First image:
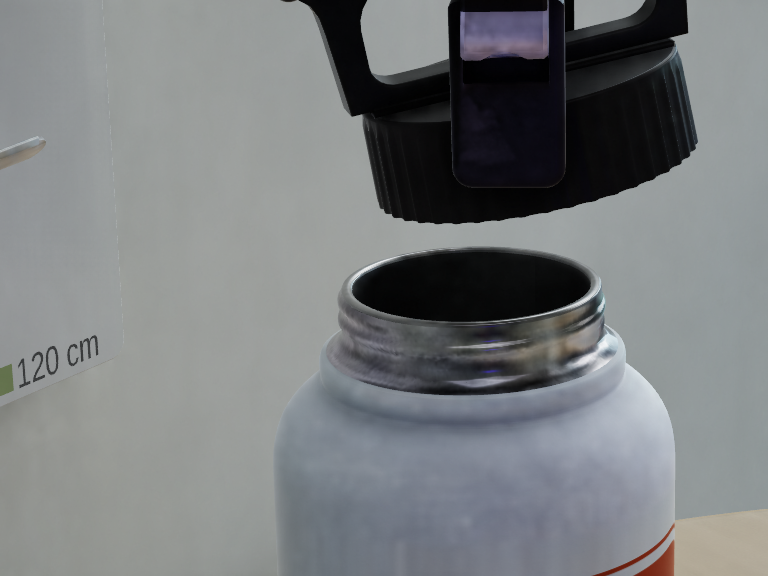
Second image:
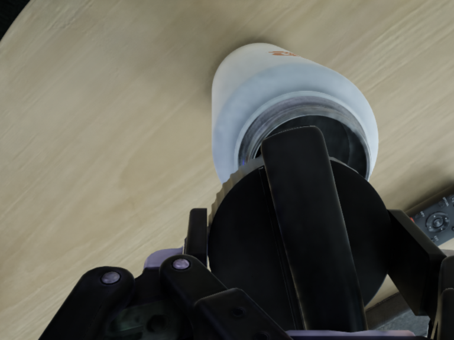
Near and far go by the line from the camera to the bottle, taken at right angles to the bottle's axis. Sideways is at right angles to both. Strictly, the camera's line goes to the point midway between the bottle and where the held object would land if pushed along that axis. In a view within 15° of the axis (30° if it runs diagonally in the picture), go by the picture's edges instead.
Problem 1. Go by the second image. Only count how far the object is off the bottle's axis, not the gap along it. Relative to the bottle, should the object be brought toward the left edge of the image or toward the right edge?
It should be brought toward the right edge.

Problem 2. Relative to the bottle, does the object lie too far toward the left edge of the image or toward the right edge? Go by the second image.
It lies too far toward the left edge.

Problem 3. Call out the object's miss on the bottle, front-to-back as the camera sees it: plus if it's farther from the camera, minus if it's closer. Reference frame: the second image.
+7.5 mm

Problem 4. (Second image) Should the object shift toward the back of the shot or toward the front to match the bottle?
Toward the front

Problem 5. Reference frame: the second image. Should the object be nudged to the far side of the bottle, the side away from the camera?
No

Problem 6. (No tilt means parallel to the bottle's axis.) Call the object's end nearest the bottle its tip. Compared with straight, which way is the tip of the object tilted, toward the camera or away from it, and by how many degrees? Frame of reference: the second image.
Away from the camera, 9°

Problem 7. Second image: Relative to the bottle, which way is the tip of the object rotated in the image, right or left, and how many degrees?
Left, 4 degrees

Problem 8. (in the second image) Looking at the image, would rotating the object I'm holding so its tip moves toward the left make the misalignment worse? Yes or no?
Yes

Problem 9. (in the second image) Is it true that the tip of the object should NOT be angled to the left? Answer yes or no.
yes
